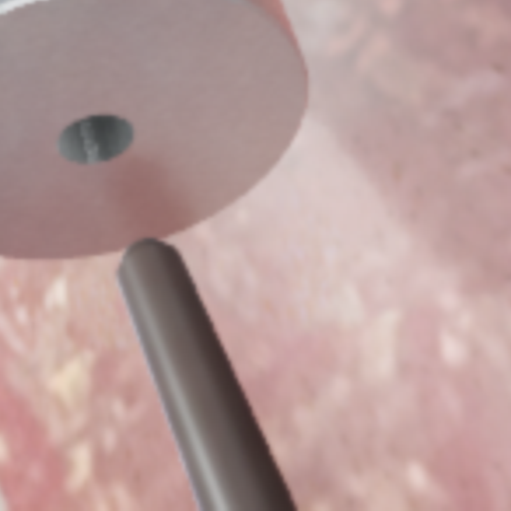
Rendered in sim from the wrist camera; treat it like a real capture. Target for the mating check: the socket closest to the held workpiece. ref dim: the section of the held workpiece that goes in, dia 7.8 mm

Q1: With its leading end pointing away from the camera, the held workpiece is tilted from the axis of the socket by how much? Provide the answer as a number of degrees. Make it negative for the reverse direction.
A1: +2

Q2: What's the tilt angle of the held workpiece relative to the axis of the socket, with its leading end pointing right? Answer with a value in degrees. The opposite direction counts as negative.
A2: -8

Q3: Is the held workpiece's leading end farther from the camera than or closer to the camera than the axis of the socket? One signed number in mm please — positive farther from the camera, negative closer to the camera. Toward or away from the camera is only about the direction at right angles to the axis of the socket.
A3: -5

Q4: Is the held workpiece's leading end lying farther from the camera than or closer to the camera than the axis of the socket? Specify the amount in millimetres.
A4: Closer, 5 mm

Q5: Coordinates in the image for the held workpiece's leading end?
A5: (142, 250)

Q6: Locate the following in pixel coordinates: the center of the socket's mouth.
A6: (95, 139)

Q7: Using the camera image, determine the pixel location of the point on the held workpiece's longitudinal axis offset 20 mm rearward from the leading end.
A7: (217, 435)

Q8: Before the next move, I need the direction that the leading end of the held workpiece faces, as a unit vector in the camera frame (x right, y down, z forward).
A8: [-0.30, -0.65, 0.69]

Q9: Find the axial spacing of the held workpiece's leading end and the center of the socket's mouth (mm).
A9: 18 mm

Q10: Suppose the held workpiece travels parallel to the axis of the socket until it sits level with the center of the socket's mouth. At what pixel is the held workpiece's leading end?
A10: (109, 109)

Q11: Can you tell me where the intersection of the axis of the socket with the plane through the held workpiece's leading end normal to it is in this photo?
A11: (126, 279)
